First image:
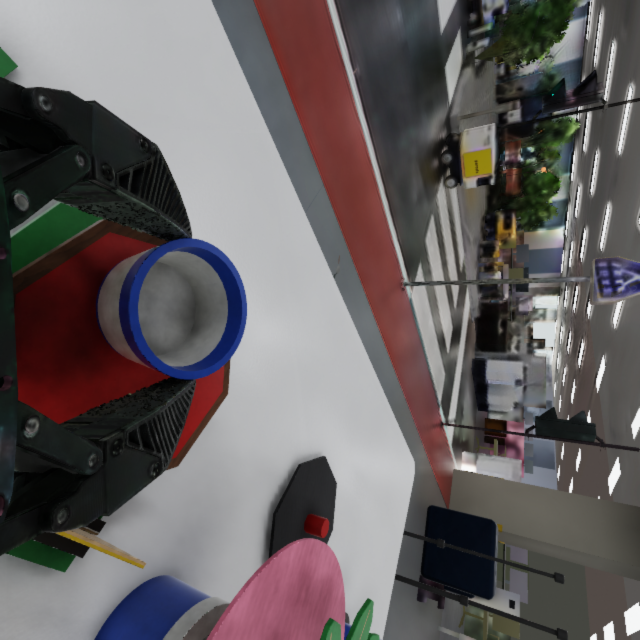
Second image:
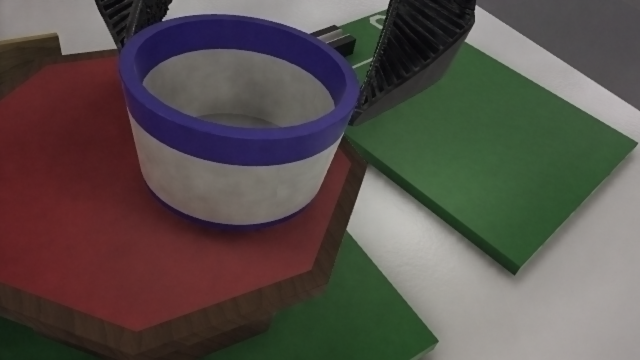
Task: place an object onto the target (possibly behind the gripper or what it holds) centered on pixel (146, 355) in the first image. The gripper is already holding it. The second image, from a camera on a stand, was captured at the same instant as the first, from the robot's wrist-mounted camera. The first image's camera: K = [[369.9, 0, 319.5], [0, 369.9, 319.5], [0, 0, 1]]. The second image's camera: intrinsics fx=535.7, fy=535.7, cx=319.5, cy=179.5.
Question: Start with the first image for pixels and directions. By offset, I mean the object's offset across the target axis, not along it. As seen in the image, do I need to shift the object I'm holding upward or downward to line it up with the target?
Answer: downward
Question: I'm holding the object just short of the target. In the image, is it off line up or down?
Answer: up
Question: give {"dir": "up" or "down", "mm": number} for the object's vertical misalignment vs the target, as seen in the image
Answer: {"dir": "up", "mm": 25.7}
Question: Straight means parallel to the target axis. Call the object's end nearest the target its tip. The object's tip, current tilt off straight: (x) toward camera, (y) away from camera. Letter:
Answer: y
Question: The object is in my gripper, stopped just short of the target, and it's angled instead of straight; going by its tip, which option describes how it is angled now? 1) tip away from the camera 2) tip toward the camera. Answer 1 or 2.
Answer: 1
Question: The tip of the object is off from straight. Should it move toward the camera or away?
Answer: toward
